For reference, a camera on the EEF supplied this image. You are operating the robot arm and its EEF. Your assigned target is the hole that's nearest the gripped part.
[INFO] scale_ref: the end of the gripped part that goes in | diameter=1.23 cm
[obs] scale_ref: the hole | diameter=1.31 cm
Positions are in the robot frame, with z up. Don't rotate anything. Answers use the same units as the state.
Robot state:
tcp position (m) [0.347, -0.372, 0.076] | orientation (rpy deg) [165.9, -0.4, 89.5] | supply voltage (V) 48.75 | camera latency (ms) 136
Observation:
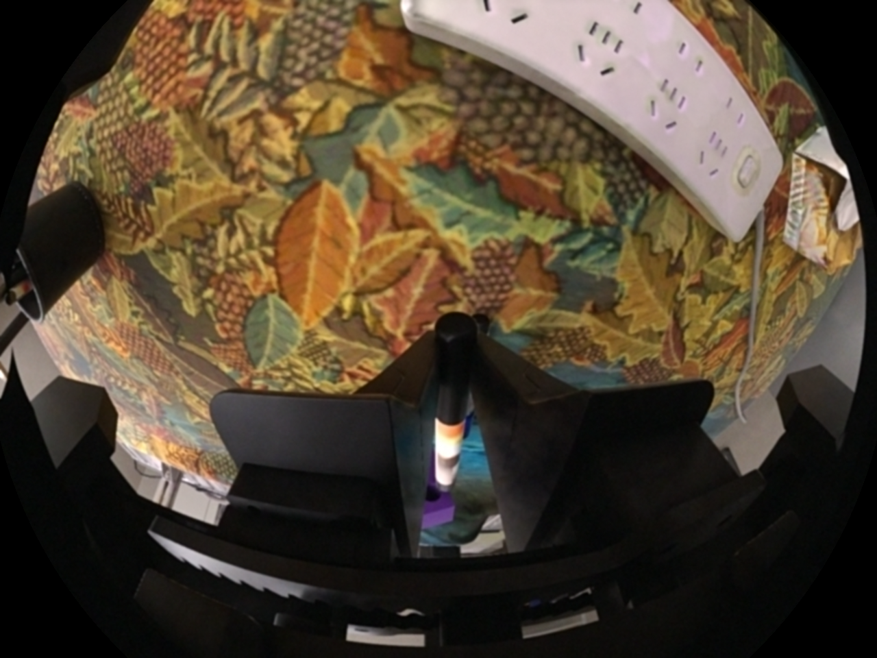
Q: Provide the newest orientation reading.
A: [165.9, -0.4, 89.5]
